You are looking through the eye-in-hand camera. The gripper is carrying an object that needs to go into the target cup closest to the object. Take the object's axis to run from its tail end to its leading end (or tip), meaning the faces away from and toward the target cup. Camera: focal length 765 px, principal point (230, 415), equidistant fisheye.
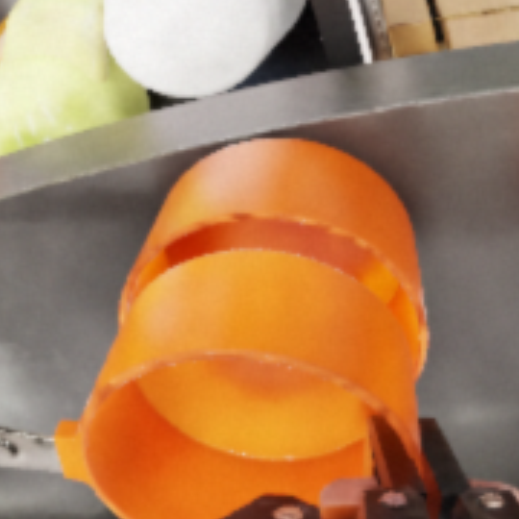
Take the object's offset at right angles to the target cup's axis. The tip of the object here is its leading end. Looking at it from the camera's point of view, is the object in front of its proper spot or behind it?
front
